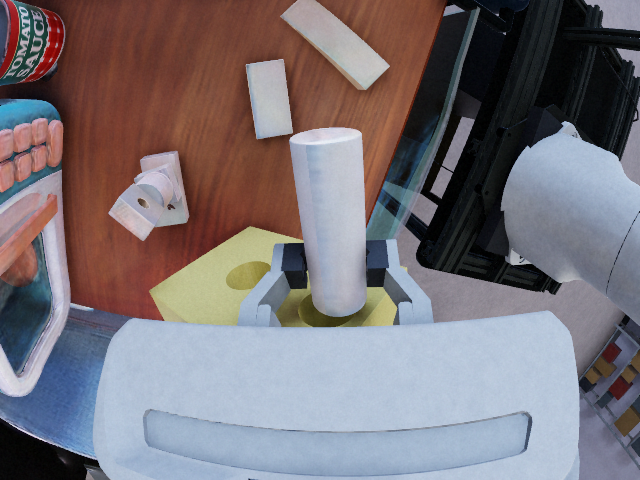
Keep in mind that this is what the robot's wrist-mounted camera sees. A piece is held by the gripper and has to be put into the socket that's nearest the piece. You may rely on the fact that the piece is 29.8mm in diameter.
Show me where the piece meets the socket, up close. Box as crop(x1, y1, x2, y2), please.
crop(210, 60, 520, 370)
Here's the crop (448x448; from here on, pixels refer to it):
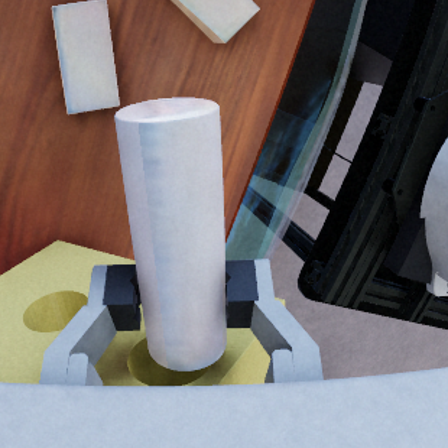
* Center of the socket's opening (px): [170, 356]
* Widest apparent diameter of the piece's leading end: 78 px
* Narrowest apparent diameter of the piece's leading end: 53 px
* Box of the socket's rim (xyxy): [128, 329, 213, 387]
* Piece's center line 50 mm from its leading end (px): [177, 227]
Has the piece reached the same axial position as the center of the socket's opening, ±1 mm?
No
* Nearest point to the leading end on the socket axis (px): [168, 344]
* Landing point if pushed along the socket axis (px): [188, 356]
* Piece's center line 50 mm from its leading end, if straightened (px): [172, 224]
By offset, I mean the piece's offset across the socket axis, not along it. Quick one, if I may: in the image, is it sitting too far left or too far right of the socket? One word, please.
right
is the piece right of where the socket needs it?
yes
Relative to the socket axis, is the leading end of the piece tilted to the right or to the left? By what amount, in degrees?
Left, 2°
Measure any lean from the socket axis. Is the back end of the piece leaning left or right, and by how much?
Right, 2°
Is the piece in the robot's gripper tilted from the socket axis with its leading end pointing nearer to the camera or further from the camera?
Further
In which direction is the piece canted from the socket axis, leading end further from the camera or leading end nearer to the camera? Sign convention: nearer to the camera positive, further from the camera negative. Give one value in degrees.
-2
